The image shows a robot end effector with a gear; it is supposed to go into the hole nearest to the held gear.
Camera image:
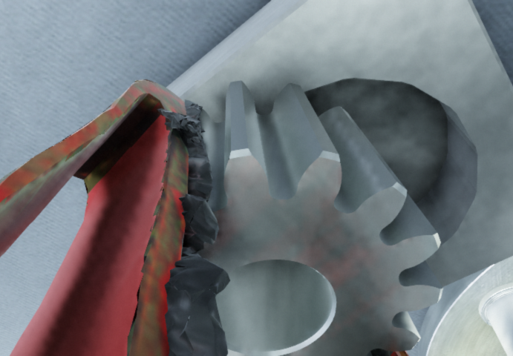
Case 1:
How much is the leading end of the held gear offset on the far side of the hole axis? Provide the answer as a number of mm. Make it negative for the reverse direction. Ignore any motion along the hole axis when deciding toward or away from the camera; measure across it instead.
-4.1
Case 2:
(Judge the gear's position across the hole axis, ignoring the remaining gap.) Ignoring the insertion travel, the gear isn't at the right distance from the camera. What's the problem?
It's too close to the camera.
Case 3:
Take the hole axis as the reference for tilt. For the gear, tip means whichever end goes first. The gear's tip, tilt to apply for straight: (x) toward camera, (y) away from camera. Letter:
x
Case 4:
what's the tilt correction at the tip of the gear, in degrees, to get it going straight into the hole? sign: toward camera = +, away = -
+3°
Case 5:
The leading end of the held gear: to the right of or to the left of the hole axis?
Left
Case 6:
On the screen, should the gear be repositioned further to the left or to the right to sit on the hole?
It should be repositioned further to the right.
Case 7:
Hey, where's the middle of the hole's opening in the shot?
(352, 196)
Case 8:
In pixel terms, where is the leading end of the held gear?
(257, 199)
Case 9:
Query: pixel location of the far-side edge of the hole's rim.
(353, 282)
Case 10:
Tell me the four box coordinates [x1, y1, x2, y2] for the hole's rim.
[232, 78, 477, 281]
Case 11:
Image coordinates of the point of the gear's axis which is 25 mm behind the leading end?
(270, 307)
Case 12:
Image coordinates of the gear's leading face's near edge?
(238, 79)
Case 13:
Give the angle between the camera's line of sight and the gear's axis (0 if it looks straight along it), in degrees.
32 deg
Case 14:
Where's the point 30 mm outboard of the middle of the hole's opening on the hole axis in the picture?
(387, 333)
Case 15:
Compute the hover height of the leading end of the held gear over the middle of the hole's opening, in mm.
4.7 mm
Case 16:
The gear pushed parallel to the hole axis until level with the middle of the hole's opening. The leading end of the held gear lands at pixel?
(259, 184)
